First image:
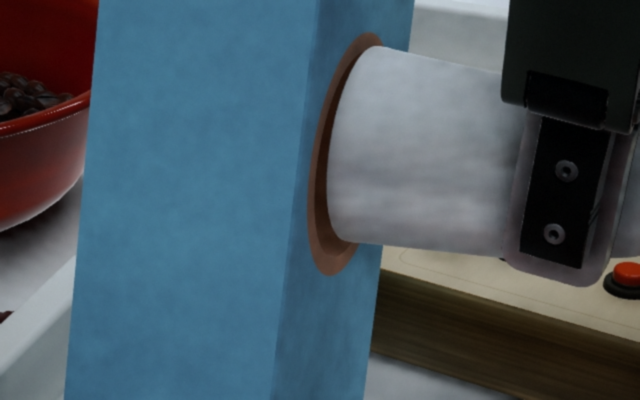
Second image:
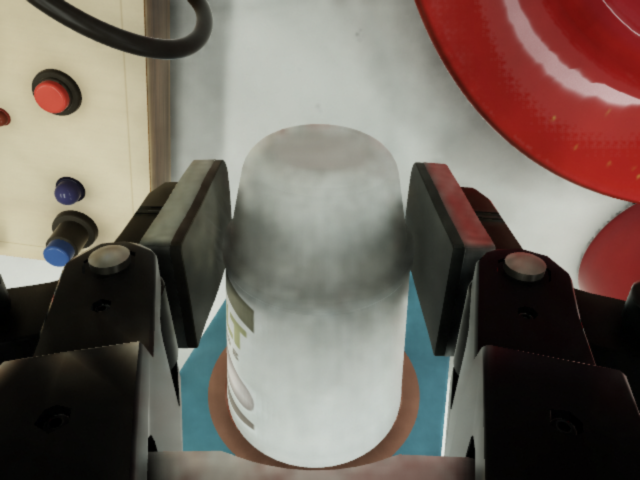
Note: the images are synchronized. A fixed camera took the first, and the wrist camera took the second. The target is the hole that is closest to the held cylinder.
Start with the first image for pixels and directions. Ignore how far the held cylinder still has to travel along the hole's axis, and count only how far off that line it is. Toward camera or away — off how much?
1 mm toward the camera.

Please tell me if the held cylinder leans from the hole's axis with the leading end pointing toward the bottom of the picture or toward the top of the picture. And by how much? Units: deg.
0°

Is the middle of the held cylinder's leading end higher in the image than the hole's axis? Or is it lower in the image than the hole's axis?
Higher

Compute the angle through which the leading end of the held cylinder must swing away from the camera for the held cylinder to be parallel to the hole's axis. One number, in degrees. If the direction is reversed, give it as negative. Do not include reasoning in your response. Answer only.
-1
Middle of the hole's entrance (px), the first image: (351, 154)
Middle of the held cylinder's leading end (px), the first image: (360, 143)
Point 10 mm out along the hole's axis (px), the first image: (392, 162)
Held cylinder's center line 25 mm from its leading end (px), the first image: (465, 161)
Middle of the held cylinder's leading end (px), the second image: (314, 386)
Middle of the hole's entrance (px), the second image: (314, 381)
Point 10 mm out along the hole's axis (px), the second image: (314, 357)
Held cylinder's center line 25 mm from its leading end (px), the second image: (316, 320)
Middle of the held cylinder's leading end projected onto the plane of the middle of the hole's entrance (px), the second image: (314, 391)
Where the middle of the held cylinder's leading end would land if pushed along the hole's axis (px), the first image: (351, 142)
